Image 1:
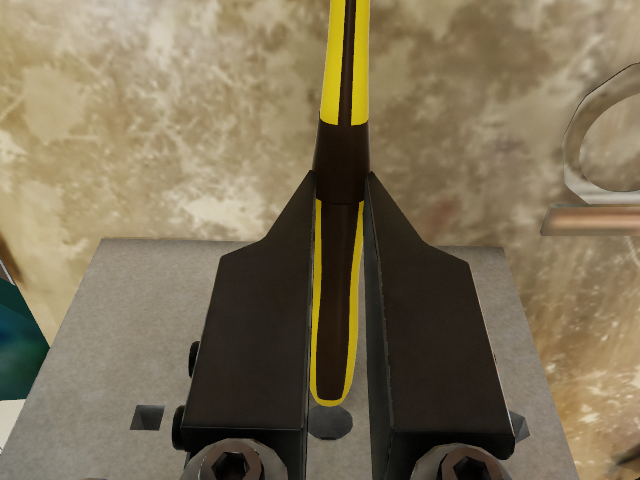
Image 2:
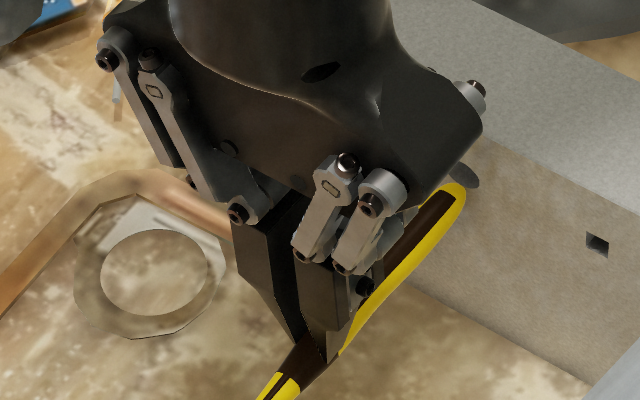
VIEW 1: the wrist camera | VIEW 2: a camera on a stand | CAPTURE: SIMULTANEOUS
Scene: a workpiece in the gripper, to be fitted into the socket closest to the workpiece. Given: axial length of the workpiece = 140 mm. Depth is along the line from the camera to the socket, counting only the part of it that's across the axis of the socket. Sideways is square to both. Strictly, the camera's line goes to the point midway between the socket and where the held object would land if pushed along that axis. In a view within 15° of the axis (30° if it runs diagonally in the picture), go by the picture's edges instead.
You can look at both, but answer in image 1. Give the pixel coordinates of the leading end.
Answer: (328, 402)

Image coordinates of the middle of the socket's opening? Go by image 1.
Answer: (328, 421)

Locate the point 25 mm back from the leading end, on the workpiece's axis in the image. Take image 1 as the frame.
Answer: (332, 335)

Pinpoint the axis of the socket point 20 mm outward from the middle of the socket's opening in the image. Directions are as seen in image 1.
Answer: (330, 371)

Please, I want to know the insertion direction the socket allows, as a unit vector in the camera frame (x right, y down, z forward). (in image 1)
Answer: [-0.01, 0.77, 0.64]

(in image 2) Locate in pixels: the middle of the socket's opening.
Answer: (461, 173)

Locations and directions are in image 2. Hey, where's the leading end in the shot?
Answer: (459, 187)

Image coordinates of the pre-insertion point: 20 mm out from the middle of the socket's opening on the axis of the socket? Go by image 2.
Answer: (420, 220)

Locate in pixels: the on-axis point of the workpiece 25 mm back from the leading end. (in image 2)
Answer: (408, 245)

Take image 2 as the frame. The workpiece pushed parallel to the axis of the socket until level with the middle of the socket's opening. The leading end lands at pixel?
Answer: (461, 184)

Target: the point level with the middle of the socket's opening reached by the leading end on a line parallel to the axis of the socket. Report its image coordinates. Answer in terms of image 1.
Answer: (328, 404)

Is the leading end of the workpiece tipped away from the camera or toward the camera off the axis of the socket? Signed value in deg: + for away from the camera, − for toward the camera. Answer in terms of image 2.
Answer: -1

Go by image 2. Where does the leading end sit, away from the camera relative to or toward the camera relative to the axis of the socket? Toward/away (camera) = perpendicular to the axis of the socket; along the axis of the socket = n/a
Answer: away

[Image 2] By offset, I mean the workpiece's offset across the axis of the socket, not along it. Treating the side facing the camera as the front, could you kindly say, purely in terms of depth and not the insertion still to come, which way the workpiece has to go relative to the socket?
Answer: Toward the front
